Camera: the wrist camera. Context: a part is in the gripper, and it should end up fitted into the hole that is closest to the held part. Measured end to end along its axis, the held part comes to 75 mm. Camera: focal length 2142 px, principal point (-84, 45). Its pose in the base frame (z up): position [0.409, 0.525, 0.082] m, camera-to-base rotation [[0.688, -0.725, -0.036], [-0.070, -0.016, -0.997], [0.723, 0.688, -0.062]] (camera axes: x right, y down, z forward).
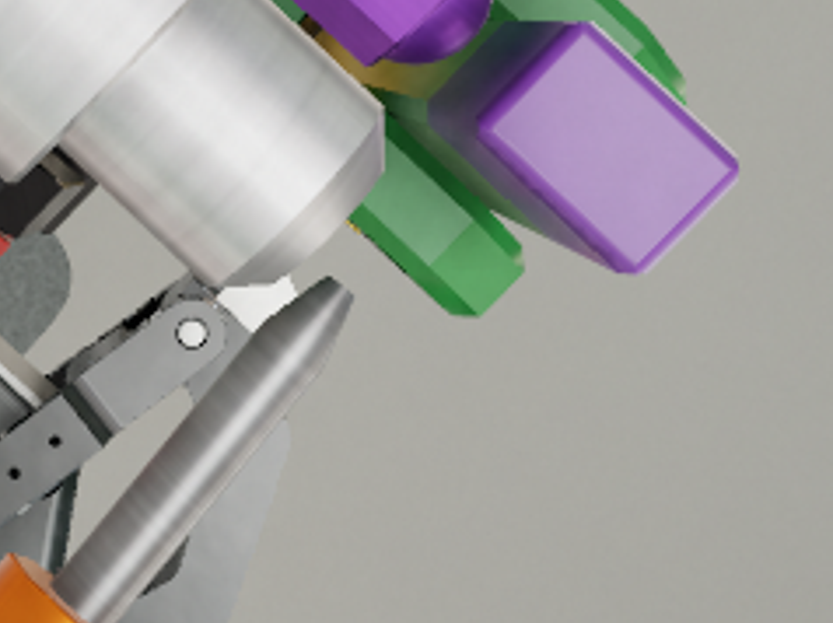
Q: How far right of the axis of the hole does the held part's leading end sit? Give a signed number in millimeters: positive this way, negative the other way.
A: 3.0
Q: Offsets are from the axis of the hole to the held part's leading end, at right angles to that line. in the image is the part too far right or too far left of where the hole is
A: too far right
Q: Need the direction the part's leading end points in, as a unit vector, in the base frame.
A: [1.00, -0.06, -0.07]
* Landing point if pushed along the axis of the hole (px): (380, 246)
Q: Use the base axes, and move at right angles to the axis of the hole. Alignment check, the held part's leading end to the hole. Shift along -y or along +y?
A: -y
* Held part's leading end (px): (341, 286)
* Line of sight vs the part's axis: 86°
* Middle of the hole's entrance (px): (351, 221)
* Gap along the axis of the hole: 4.4 mm
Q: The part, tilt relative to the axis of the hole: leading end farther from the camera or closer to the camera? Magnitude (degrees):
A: Farther, 4°
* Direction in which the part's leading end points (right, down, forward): [0.64, -0.77, 0.03]
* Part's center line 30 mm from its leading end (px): (102, 579)
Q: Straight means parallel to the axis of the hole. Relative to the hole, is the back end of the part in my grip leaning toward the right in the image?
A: Yes
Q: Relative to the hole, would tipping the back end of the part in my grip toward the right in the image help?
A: No
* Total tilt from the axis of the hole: 6°
